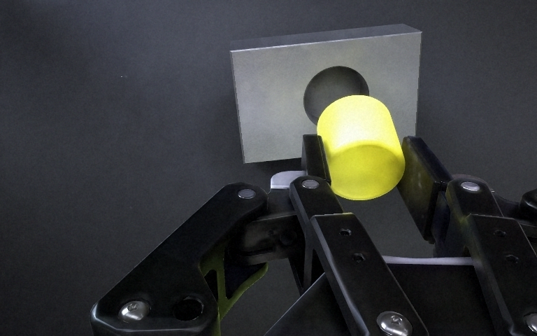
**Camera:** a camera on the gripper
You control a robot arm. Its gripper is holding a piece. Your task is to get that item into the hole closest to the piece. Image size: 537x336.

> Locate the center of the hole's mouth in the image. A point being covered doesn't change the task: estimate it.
(336, 99)
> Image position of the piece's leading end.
(353, 126)
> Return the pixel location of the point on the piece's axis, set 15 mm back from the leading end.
(358, 148)
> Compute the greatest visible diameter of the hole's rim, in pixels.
68
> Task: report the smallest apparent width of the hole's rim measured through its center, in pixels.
62
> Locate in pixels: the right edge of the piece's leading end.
(390, 127)
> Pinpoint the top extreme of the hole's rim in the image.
(338, 66)
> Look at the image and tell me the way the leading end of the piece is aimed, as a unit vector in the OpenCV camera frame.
[0.02, -0.64, 0.76]
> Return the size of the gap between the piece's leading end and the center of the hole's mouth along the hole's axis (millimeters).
34
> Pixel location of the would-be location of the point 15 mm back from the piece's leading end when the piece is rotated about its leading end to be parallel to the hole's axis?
(363, 140)
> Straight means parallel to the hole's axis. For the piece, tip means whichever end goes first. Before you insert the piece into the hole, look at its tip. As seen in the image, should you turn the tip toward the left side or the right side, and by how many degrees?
The left side, 5 degrees
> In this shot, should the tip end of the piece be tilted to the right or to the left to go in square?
It should be tilted to the left.
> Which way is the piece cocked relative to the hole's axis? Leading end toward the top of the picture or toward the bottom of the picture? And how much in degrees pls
15° up
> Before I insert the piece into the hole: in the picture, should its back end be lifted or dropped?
Lifted
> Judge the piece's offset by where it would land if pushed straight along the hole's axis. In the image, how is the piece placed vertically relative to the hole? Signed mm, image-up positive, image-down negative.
-2 mm
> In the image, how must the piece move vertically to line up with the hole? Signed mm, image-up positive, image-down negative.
+2 mm
